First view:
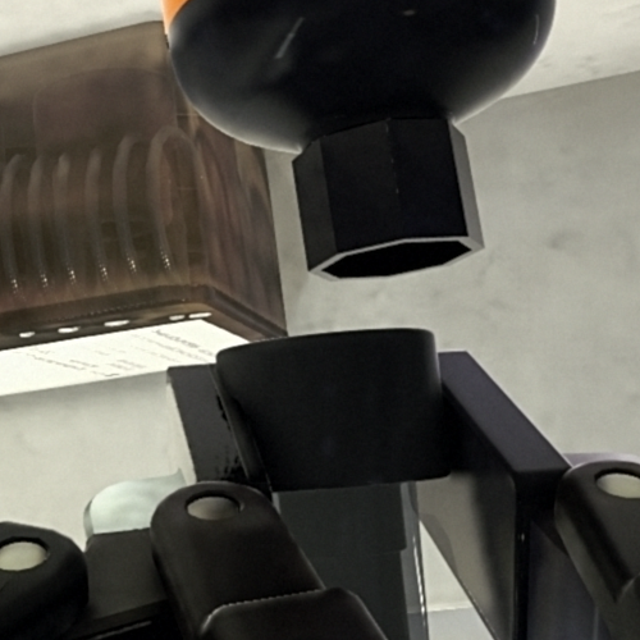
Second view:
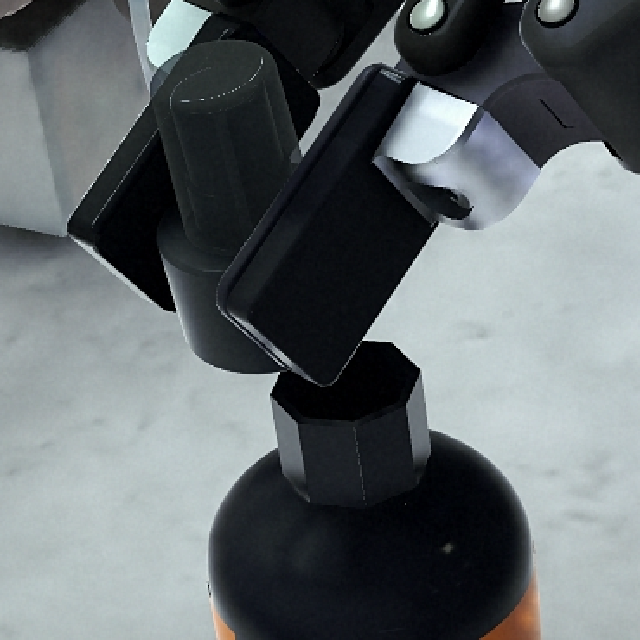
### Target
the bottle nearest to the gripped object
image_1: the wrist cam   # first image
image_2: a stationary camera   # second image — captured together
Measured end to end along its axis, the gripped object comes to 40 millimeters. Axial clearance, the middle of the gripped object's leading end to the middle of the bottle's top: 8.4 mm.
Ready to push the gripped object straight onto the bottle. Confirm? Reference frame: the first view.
Not yet. Tilt the gripped object's back end 3 deg to the right and 4 deg nearer to the camera, pivoting on its leading end. Move the gripped object 9.8 mm to the right. Then push it straight on.
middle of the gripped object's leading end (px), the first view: (323, 341)
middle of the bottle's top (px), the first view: (394, 260)
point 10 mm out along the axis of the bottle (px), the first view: (408, 342)
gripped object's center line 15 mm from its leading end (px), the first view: (336, 467)
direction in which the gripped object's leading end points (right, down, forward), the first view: [-0.08, -0.99, 0.13]
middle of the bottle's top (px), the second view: (345, 381)
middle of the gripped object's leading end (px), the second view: (276, 316)
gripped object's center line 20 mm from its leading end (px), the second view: (245, 198)
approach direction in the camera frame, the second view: [0.14, 0.82, 0.56]
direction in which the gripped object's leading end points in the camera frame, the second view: [0.21, 0.78, 0.58]
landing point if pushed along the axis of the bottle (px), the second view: (284, 365)
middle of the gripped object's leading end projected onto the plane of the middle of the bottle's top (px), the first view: (312, 273)
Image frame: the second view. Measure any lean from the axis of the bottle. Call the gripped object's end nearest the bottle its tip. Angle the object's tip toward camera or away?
toward
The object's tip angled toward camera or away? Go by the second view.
away
